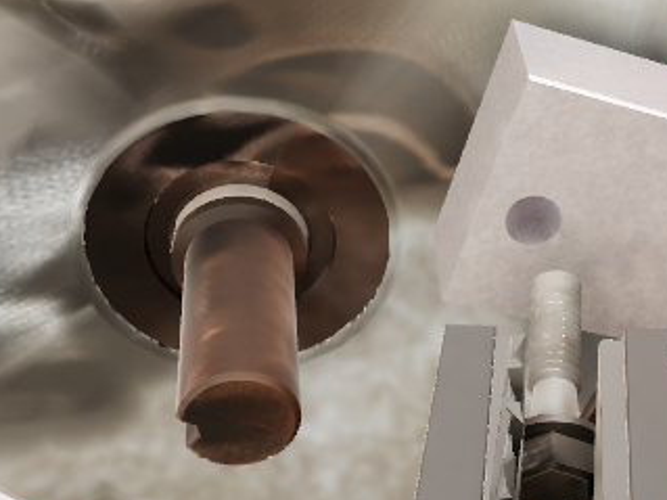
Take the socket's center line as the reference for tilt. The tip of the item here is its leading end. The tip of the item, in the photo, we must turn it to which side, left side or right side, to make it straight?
left
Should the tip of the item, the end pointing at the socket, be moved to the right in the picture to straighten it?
No
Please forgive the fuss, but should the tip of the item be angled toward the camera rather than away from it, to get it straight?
No
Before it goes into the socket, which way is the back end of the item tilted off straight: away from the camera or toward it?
The back end is tilted 12° away from the camera.
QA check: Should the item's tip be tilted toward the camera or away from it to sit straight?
The tip should be tilted 12° away from the camera.
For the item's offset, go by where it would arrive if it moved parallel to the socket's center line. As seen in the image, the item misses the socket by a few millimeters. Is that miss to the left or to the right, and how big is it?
To the right, 0.9 mm
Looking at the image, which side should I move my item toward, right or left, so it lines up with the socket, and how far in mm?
Left, 0.9 mm
